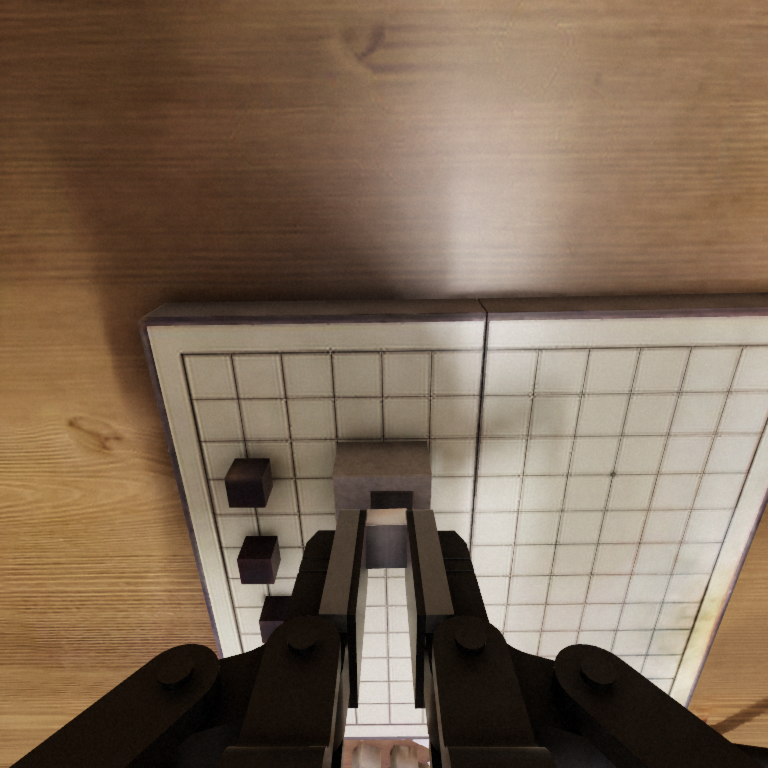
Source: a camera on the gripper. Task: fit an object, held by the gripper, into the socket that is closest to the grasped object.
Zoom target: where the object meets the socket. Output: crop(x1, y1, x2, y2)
crop(310, 450, 450, 590)
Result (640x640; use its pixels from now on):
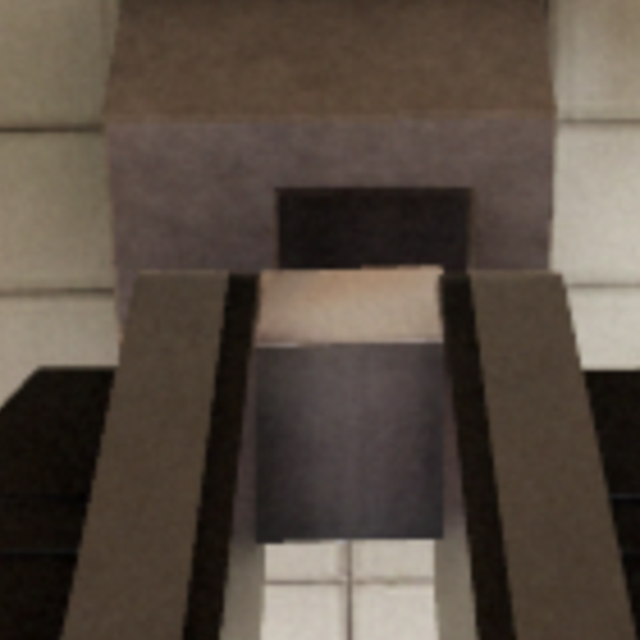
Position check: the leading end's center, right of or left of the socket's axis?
Left
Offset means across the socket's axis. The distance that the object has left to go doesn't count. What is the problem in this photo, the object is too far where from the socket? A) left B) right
A
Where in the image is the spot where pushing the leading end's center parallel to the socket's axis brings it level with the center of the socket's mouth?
(348, 273)
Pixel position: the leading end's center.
(348, 360)
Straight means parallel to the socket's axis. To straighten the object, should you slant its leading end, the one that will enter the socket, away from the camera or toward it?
toward
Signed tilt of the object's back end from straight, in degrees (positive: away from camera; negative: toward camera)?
-18°
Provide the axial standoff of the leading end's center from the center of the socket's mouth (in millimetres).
7.7 mm
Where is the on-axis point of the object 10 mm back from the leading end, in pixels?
(347, 438)
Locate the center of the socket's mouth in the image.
(373, 268)
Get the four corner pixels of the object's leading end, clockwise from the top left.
(248, 271), (442, 265), (448, 449), (255, 454)
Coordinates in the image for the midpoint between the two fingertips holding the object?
(348, 497)
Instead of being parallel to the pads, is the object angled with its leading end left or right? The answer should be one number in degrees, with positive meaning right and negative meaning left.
0
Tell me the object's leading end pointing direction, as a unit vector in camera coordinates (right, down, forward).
[0.01, -0.11, 0.99]
